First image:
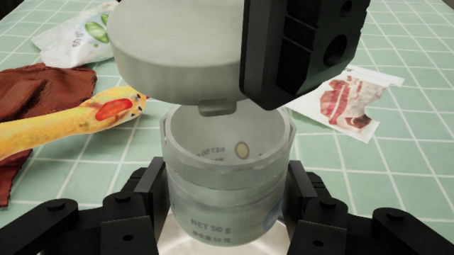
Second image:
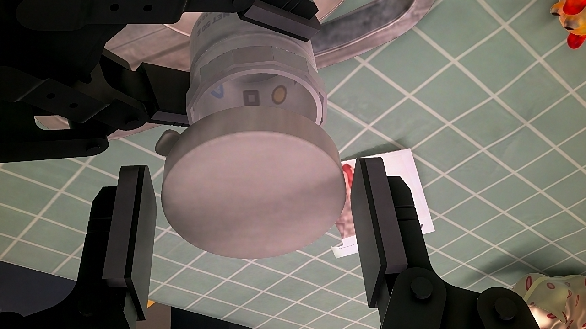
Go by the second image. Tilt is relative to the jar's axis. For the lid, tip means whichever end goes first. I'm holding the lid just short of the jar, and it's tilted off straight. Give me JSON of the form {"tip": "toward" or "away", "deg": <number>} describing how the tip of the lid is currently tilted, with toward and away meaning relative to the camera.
{"tip": "away", "deg": 6}

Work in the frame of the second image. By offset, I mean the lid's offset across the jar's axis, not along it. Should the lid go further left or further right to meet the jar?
right

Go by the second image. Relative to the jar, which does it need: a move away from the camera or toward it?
away
